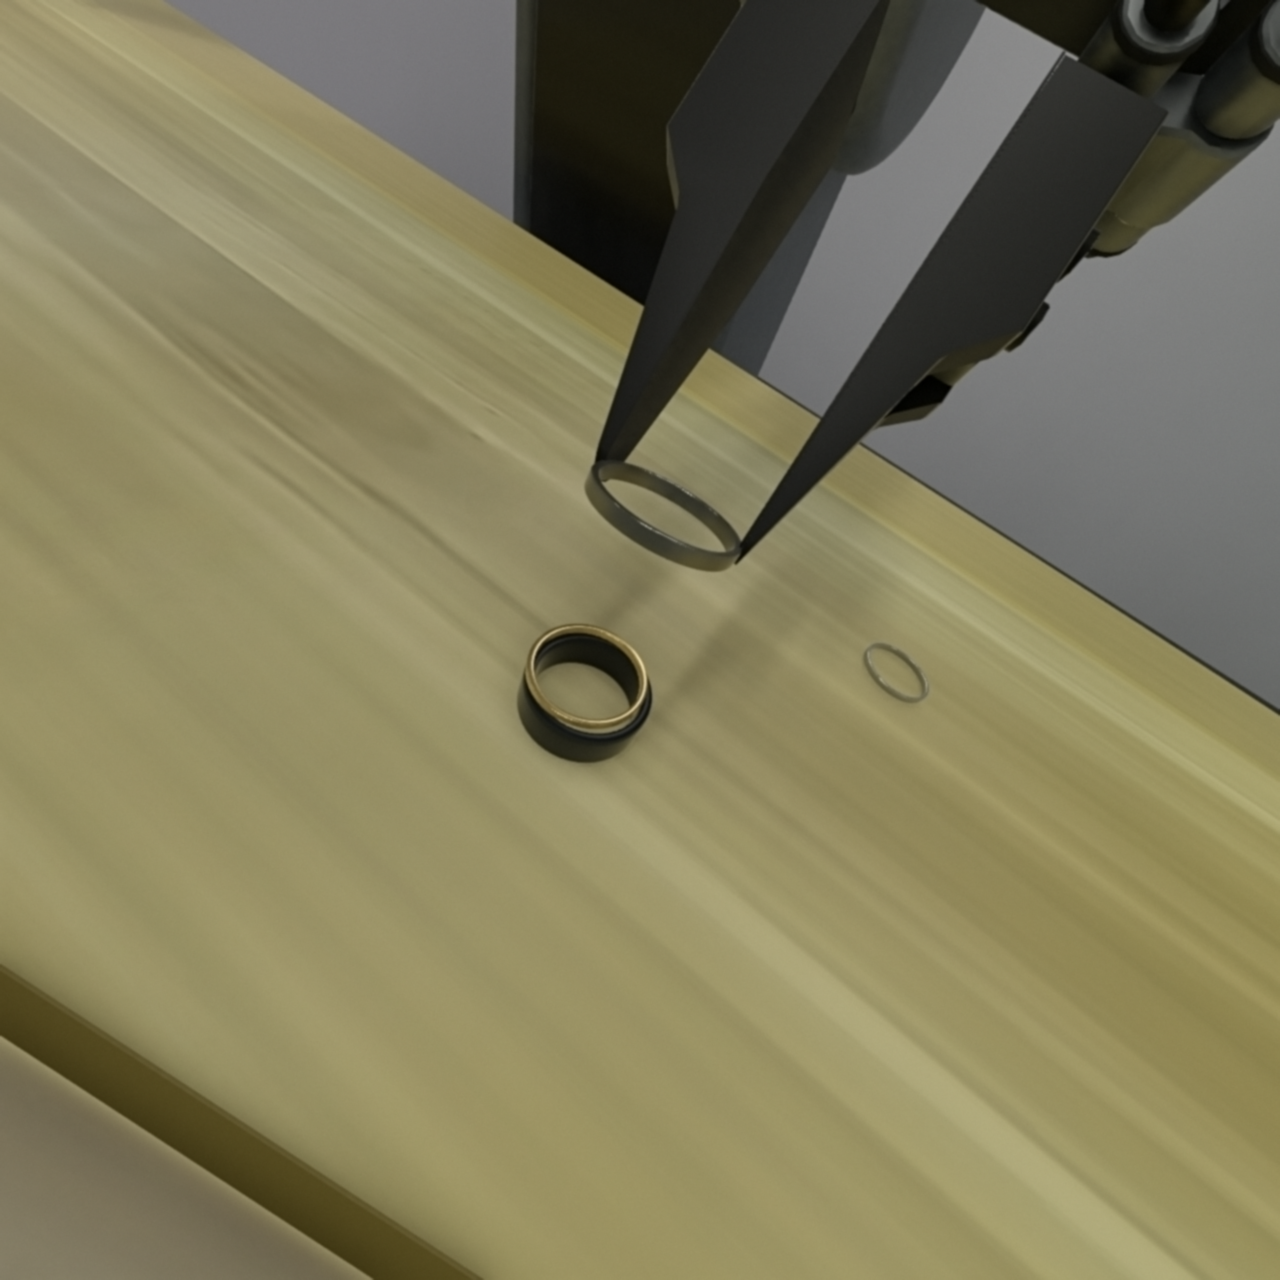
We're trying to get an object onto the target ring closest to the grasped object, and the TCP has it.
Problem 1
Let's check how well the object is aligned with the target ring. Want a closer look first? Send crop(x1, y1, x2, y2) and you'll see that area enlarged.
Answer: crop(460, 450, 850, 840)
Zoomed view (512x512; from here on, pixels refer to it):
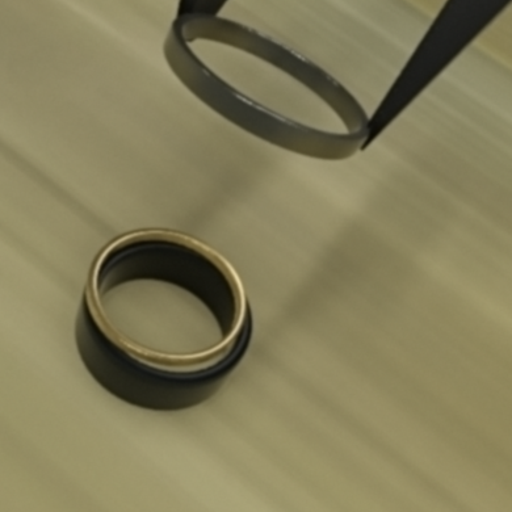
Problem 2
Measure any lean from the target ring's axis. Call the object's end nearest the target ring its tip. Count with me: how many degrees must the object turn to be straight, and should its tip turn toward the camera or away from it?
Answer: 13 degrees, away from the camera.
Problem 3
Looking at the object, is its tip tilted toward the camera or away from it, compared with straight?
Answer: toward
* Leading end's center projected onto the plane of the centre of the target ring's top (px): (173, 288)
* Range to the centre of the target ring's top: 8.4 cm
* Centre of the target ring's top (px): (170, 288)
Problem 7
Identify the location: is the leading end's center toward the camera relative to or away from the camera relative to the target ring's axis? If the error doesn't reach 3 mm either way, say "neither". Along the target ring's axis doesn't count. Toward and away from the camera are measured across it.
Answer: neither
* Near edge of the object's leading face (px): (247, 133)
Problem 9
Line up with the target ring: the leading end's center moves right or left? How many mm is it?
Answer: Left, 0.3 mm
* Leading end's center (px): (263, 94)
